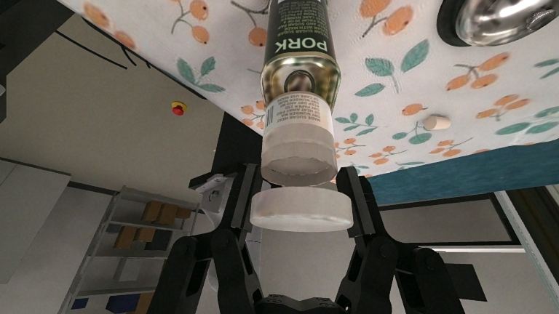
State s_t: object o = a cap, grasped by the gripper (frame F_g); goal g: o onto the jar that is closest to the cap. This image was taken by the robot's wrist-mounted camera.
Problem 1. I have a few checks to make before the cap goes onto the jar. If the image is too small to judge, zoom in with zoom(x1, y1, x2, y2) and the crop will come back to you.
zoom(210, 110, 380, 280)
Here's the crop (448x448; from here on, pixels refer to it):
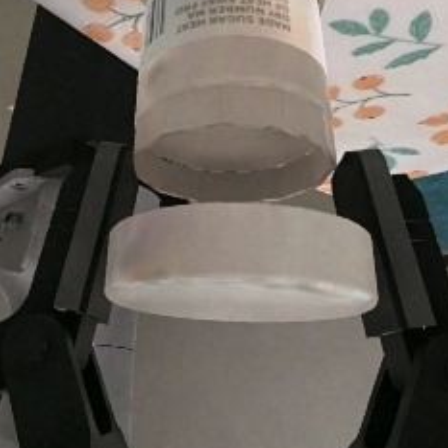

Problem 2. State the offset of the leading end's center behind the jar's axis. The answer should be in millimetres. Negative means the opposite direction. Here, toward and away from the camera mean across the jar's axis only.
-3.4

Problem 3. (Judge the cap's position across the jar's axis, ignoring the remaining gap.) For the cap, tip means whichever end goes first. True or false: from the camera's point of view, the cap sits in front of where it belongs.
True

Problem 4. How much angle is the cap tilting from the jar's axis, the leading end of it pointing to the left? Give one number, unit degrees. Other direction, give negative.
-1

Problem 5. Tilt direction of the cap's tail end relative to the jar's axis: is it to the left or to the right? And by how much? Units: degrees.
left, 1°

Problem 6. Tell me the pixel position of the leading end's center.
[236, 243]

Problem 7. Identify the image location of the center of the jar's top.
[232, 170]

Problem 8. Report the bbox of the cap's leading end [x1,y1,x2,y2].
[109, 201, 371, 270]

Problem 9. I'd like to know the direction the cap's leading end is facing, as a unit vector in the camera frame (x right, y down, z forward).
[0.04, -0.88, 0.47]

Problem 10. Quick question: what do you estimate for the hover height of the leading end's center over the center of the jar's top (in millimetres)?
18.6 mm

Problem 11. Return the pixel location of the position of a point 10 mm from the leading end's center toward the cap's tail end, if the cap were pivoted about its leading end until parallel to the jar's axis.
[237, 291]

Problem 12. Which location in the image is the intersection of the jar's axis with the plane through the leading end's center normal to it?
[233, 247]

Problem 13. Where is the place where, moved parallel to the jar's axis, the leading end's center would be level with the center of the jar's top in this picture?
[235, 165]

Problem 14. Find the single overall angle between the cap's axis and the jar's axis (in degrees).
1°
